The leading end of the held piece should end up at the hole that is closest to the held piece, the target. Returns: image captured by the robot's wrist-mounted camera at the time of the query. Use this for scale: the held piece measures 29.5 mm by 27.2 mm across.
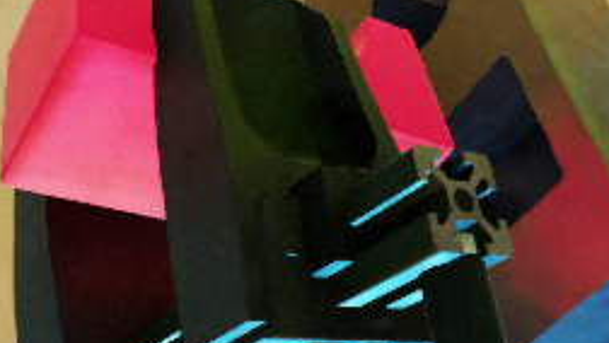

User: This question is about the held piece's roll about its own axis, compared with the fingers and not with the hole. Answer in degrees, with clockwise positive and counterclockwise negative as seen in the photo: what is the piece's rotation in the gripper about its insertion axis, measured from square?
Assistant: -14°
